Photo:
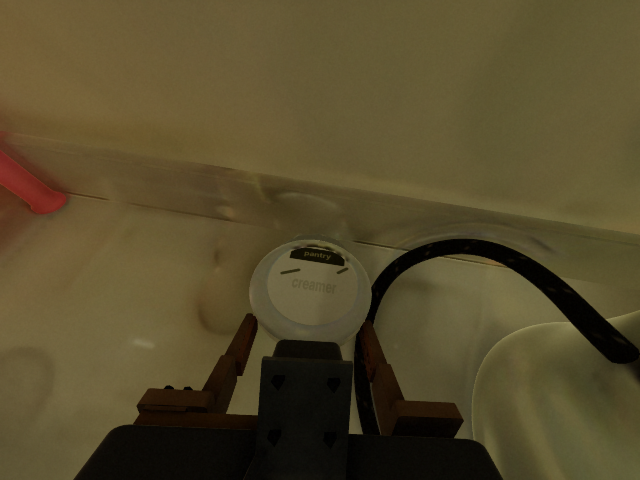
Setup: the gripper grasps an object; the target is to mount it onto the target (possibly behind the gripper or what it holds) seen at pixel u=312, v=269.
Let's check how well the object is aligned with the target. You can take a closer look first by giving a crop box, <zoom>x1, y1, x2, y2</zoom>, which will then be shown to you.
<zoom>130, 180, 400, 450</zoom>
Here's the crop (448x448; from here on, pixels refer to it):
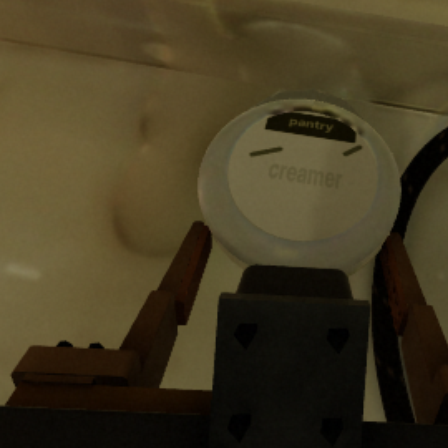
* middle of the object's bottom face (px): (301, 187)
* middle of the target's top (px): (303, 148)
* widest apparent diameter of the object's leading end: 191 px
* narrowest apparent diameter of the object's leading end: 172 px
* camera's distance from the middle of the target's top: 20.8 cm
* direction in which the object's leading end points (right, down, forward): [-0.07, 0.67, 0.74]
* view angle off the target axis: 24°
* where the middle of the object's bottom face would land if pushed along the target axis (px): (300, 199)
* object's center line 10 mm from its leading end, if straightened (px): (301, 180)

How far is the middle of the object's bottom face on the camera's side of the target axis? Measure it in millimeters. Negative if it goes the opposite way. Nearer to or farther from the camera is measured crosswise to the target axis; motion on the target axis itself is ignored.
28.2

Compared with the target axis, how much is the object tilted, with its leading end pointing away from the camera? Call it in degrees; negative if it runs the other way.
-11

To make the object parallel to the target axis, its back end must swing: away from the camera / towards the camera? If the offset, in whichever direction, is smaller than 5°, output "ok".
towards
